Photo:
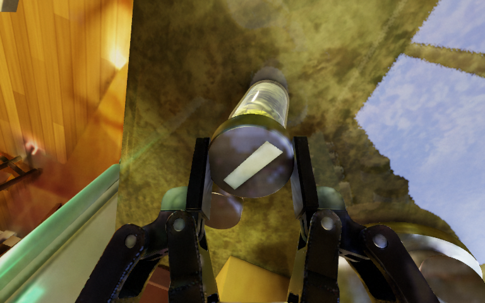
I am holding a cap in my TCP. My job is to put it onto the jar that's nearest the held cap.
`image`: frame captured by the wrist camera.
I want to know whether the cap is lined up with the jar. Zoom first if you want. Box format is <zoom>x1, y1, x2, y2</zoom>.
<zoom>180, 70, 330, 220</zoom>
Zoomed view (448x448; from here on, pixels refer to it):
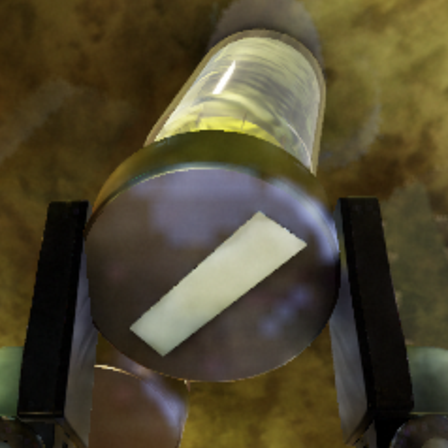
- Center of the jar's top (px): (216, 204)
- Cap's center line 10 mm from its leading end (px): (210, 274)
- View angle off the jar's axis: 28 deg
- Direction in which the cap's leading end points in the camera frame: [0.07, -0.51, 0.86]
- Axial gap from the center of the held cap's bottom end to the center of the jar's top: 28 mm
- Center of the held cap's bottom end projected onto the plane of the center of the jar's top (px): (229, 181)
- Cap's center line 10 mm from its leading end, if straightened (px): (204, 274)

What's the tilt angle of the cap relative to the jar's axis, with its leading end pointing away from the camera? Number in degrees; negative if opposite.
1

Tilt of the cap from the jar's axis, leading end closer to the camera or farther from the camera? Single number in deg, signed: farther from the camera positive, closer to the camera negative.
1

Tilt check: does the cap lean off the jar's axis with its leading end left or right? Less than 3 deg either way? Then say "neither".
Left

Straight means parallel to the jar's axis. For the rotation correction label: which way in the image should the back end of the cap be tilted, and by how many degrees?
Left, 6°

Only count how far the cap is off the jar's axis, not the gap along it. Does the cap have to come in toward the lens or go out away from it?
out

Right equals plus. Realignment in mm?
-1 mm

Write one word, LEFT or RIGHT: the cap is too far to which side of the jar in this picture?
RIGHT
